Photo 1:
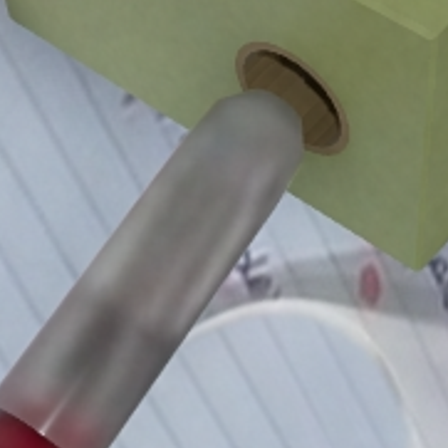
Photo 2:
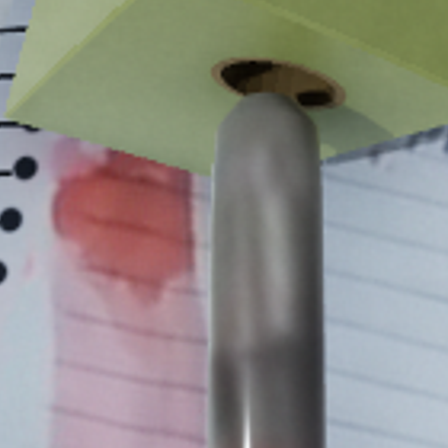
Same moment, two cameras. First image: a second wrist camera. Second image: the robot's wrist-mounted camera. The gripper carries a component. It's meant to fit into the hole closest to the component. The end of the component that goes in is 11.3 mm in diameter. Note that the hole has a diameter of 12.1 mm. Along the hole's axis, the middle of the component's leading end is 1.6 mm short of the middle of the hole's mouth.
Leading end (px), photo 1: x=279, y=103
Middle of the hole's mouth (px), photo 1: x=291, y=99
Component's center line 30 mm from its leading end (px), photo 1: x=102, y=348
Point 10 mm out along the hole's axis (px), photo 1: x=224, y=165
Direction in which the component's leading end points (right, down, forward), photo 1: [0.59, -0.80, 0.15]
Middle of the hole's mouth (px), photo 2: x=278, y=85
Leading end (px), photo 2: x=267, y=96
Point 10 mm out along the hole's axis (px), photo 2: x=258, y=174
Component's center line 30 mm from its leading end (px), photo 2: x=267, y=385
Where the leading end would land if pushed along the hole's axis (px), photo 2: x=270, y=82
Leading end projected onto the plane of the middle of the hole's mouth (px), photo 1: x=289, y=93
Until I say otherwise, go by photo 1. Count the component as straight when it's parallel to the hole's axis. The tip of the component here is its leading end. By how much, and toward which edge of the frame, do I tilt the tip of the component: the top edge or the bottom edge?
9° toward the bottom edge
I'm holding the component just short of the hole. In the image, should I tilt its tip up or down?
Down
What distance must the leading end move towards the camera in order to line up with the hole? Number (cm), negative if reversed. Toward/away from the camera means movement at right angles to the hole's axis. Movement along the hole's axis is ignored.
-0.1
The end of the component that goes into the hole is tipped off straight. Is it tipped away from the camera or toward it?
toward
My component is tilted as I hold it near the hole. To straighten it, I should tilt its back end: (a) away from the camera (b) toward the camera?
b
